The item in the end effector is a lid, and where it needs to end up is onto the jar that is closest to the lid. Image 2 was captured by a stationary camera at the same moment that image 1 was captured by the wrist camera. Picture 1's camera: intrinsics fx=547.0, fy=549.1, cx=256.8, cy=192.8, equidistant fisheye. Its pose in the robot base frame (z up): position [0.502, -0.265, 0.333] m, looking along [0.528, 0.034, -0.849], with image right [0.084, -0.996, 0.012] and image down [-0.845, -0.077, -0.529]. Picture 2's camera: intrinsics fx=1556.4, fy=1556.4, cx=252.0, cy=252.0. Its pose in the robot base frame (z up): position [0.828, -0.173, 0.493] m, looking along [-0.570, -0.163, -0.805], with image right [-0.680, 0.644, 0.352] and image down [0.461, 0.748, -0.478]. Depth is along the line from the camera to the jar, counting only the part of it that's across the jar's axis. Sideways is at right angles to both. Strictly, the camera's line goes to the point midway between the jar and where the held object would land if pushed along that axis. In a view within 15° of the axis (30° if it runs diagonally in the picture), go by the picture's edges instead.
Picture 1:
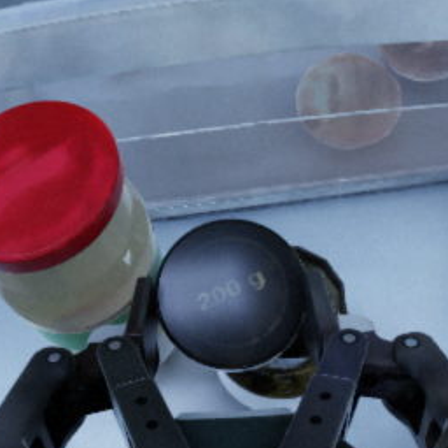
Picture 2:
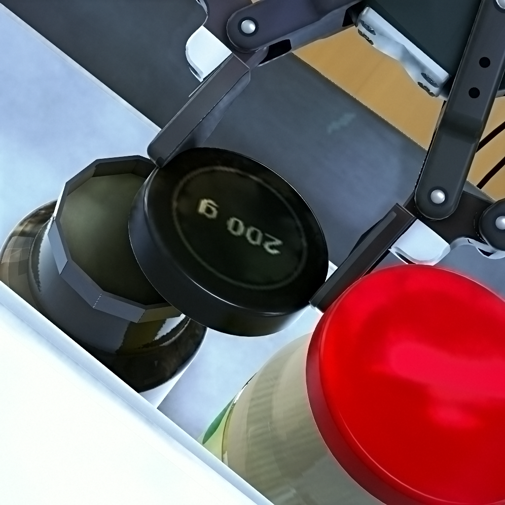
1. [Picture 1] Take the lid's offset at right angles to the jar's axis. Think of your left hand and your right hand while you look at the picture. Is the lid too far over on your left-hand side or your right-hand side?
It's too far over on the left-hand side.
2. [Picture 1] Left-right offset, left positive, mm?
21.9 mm
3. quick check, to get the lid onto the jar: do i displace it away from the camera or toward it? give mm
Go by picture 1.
away from the camera, 5.7 mm
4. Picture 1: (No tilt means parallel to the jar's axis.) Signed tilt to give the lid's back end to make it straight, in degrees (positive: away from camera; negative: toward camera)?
+10°
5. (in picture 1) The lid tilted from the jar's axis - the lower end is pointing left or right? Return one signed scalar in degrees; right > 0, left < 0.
-1
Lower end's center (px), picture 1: [231, 297]
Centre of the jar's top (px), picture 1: [285, 300]
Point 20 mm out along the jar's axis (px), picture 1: [288, 281]
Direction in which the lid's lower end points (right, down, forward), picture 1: [-0.02, 0.37, 0.93]
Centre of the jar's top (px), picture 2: [142, 230]
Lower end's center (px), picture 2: [222, 250]
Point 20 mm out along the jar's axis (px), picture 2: [162, 196]
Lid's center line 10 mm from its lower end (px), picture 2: [237, 230]
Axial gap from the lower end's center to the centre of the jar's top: 15.1 mm
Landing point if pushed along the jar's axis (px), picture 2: [204, 275]
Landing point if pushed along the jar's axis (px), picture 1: [232, 310]
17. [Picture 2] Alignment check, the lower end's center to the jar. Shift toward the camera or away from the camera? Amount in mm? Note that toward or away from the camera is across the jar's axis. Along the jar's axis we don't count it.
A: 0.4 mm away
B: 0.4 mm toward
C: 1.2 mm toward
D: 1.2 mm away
D
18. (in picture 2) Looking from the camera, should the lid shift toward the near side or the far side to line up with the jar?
Far side
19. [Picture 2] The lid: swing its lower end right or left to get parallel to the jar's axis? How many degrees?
Right, 2°
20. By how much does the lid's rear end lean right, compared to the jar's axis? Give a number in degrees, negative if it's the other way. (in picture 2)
2
